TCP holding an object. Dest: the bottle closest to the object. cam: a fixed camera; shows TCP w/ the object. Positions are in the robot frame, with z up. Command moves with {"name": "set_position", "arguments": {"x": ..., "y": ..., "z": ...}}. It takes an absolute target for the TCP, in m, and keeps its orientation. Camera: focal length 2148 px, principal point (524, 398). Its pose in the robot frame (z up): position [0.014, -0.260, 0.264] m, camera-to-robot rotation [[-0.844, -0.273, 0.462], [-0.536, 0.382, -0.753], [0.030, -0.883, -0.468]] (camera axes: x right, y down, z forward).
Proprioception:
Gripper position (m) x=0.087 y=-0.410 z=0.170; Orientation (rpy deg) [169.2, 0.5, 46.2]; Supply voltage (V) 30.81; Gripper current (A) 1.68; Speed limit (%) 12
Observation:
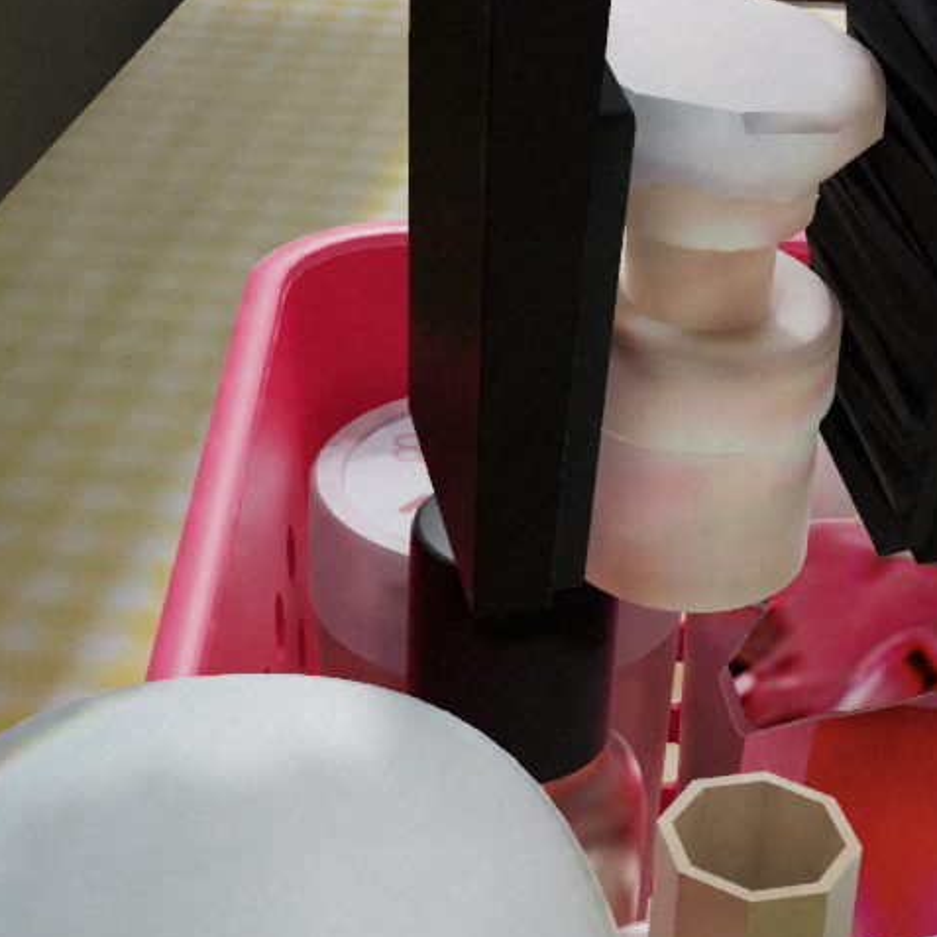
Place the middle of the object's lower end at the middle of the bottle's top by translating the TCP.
{"name": "set_position", "arguments": {"x": 0.078, "y": -0.413, "z": 0.137}}
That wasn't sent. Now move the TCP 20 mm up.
{"name": "set_position", "arguments": {"x": 0.087, "y": -0.410, "z": 0.190}}
